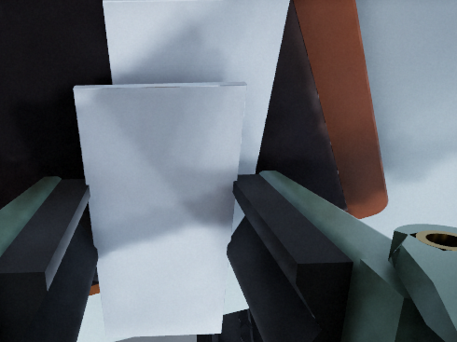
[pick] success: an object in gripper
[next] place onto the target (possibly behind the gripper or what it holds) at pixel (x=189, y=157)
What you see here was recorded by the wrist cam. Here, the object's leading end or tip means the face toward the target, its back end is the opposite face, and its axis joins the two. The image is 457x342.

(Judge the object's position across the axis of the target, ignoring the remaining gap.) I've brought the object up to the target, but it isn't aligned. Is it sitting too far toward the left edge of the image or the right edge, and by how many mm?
The left edge, 7.1 mm
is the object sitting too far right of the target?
no
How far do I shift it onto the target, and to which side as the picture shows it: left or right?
7.1 mm to the right
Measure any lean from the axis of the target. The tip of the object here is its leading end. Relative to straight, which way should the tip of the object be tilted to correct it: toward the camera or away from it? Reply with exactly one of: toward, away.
toward
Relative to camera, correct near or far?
Near
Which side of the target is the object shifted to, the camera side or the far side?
The far side, 13.0 mm.
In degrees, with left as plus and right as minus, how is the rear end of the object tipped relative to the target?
-4°
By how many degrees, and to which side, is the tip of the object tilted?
4° to the left
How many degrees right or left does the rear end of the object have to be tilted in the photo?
4° left.
